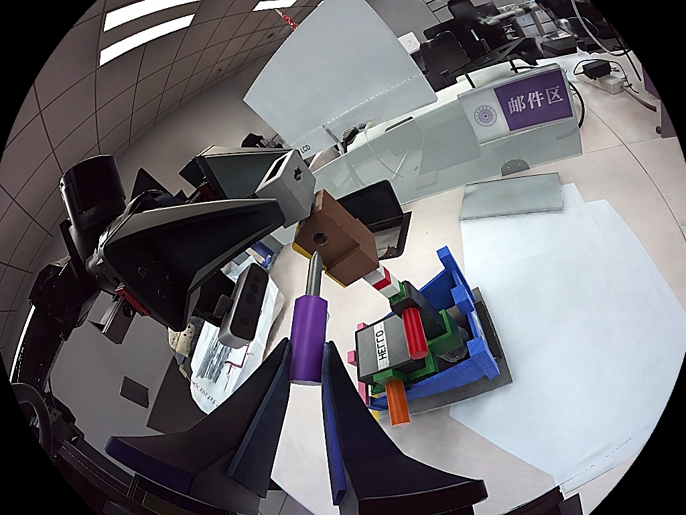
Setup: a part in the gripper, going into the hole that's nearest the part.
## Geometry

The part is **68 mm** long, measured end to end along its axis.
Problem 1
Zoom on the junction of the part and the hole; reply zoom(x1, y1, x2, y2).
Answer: zoom(260, 210, 360, 310)
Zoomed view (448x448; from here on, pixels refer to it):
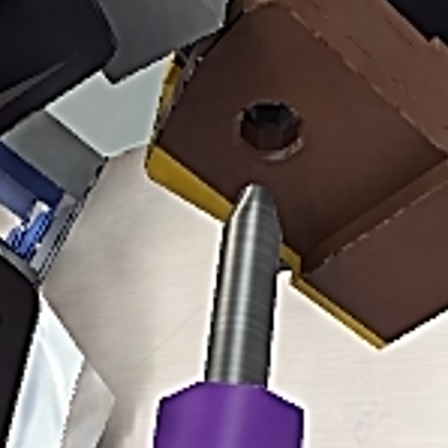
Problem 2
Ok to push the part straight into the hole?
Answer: Not yet. Swing the part's back end 10 degrees to the near side, pivoting on its leading end. Move the part 0.8 mm right and 4.5 mm to the near side. Then push it straight in.
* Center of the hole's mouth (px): x=268, y=130
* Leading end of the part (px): x=256, y=193
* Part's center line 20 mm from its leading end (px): x=240, y=335
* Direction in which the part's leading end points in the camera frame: [0.02, -0.79, 0.61]
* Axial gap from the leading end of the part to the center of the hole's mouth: 6.6 mm
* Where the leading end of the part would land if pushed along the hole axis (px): x=259, y=158
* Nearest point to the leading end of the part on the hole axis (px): x=265, y=165
